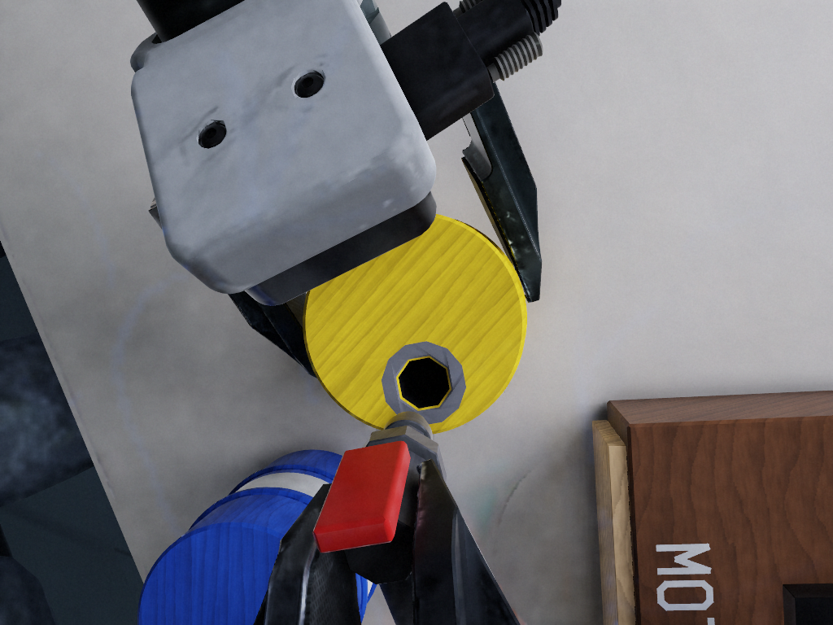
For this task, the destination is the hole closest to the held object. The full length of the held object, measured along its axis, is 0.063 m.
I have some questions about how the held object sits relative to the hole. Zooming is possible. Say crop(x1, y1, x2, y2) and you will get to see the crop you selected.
crop(300, 340, 550, 590)
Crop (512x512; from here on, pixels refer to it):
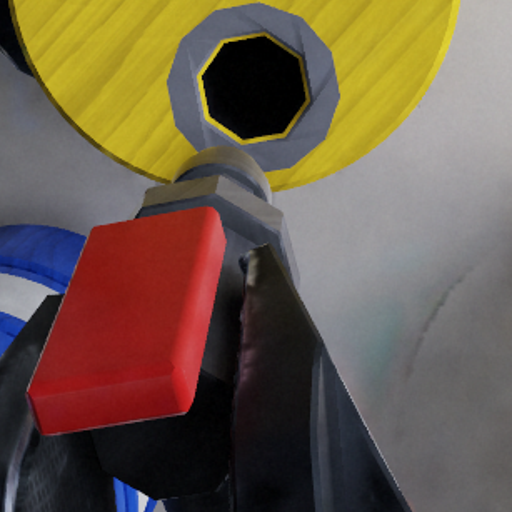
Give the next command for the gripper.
Tilt the held object's tail end 14 degrees up in the image, pivoting on its leading end. Move the held object 2 mm right and 9 mm up in the image. Then push it straight in.
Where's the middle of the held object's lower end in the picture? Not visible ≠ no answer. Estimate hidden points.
(223, 181)
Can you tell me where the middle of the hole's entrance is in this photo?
(253, 89)
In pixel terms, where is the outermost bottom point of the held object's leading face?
(224, 220)
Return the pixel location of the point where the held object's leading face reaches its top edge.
(222, 141)
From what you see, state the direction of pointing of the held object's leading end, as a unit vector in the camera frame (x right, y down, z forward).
[0.09, -0.29, 0.95]
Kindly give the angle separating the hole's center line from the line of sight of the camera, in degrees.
10
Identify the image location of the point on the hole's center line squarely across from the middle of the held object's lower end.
(238, 109)
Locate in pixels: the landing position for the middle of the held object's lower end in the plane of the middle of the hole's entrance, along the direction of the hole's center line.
(239, 155)
